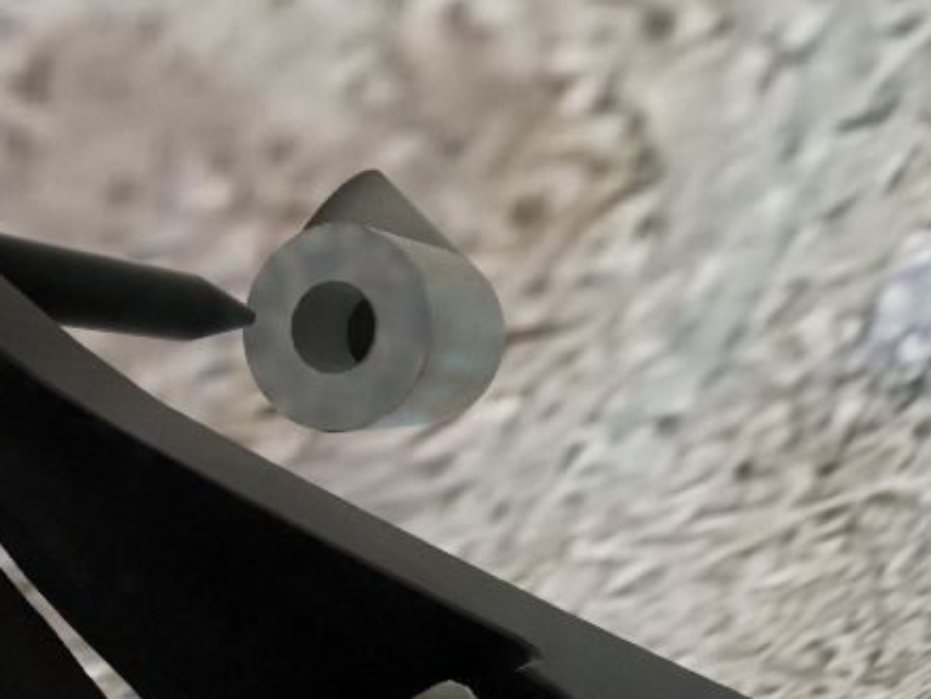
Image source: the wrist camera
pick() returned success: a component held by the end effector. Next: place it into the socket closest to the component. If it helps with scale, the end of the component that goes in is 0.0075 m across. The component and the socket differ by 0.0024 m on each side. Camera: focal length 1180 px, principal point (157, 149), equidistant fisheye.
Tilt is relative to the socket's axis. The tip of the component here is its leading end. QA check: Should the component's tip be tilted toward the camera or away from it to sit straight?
The tip should be tilted 5° away from the camera.
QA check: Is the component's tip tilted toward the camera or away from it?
The tip is tilted 5° toward the camera.
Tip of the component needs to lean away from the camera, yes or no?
Yes
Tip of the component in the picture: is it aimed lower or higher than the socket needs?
lower
